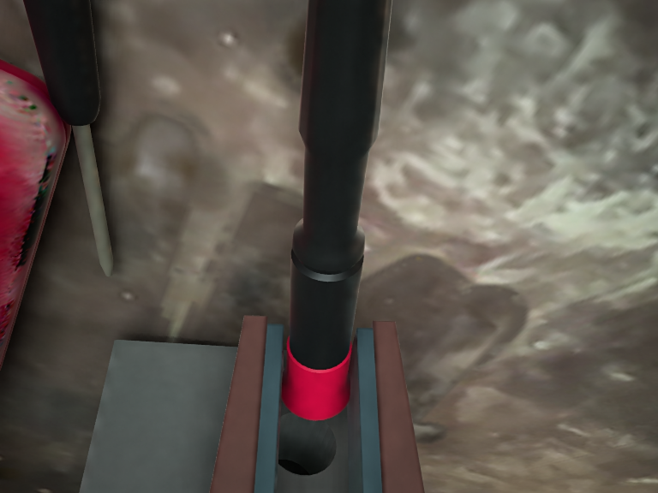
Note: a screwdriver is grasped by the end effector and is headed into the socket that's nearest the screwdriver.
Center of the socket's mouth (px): x=302, y=441
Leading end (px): x=315, y=389
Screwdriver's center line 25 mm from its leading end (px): x=322, y=312
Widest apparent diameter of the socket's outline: 70 px
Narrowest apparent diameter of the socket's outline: 61 px
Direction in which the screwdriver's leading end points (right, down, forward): [-0.06, 0.71, 0.70]
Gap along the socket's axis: 19.5 mm
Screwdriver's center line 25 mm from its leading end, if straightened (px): x=347, y=304
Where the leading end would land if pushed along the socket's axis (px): x=295, y=441
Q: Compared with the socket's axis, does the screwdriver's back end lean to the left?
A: Yes
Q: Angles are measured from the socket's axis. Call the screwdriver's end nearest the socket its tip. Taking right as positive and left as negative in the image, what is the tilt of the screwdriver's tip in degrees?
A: 8°
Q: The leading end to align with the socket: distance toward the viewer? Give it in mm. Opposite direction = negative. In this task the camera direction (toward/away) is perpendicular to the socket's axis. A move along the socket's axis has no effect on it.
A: -0.5
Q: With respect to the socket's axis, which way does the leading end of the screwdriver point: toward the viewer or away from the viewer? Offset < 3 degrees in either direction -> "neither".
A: Away
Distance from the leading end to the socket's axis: 1.6 mm
